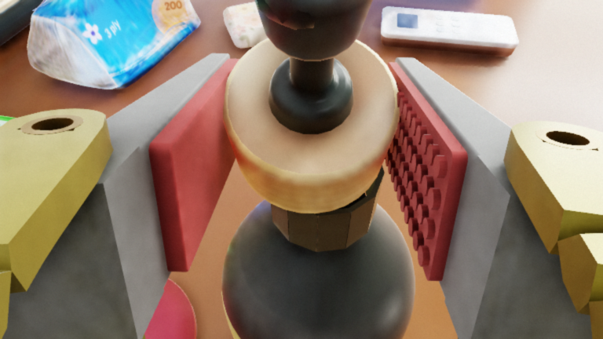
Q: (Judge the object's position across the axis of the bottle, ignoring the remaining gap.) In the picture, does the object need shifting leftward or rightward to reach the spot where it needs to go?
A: It needs shifting rightward.
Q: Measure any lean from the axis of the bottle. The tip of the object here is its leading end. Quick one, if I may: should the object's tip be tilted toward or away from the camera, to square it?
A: Toward
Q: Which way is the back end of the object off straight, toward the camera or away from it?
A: Toward the camera, by 16°.
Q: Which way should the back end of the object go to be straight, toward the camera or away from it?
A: Away from the camera, by 16°.
